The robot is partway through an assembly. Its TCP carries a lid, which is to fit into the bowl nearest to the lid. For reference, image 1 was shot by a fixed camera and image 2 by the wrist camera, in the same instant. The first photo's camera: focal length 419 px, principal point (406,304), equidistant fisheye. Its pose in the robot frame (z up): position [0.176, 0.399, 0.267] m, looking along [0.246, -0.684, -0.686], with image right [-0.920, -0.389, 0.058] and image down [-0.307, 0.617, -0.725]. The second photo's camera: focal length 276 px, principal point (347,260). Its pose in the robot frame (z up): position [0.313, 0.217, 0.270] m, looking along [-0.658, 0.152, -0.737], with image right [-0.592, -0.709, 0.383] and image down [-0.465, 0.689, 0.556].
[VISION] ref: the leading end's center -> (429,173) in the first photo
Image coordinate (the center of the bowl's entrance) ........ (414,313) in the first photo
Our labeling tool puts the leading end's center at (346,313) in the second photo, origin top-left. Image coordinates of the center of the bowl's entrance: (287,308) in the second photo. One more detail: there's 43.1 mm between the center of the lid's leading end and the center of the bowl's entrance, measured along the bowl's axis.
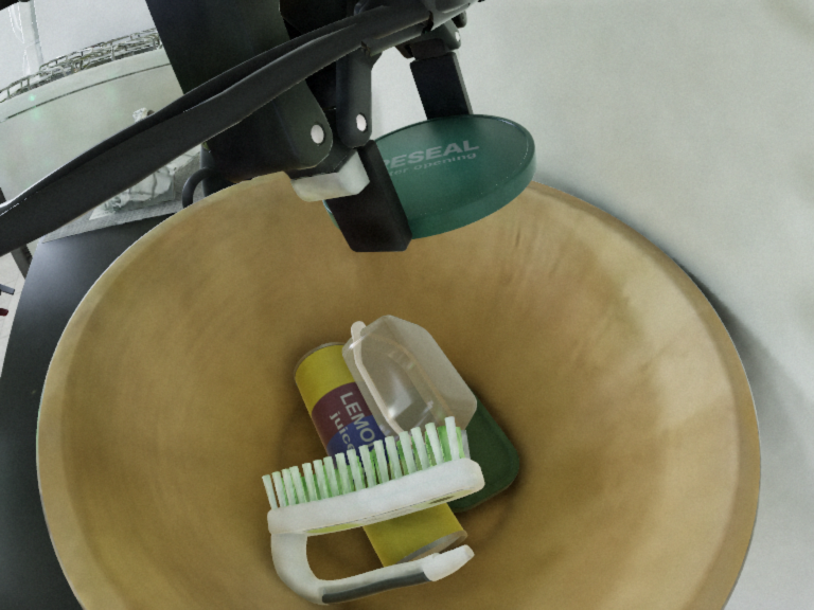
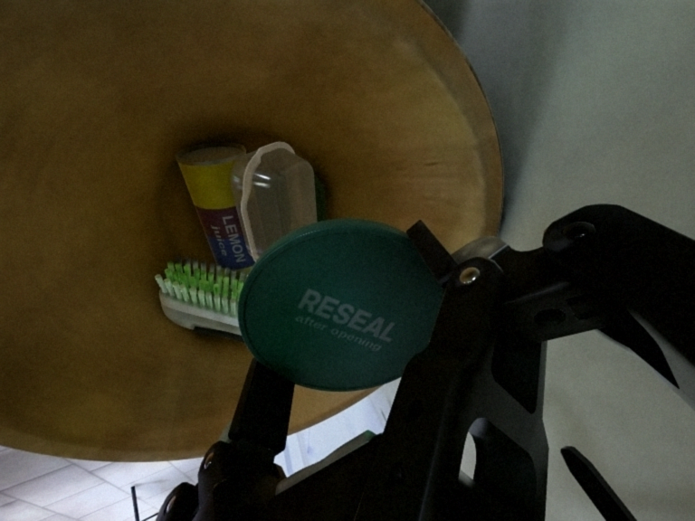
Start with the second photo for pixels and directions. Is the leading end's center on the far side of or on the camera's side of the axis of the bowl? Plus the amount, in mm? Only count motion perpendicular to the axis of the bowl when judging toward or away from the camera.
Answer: camera's side, 27.0 mm
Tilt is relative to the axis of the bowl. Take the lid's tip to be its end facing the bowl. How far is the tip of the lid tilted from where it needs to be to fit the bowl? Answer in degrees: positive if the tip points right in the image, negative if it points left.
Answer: +17°
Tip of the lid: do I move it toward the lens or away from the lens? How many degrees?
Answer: Toward the lens, 12°
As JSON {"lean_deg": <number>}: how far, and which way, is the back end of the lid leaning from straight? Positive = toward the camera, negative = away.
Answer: {"lean_deg": 12}
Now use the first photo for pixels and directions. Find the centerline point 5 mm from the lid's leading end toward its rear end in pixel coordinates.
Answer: (425,162)
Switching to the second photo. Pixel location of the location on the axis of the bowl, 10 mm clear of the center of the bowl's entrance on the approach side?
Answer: (291,320)
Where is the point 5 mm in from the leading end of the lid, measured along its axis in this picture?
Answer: (346,320)
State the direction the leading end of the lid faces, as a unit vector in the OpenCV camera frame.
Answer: [-0.06, -0.49, 0.87]
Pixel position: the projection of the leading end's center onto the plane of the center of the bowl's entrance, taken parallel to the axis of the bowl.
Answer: (316,258)
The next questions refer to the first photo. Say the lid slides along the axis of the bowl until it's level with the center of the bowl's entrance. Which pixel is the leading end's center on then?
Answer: (420,257)
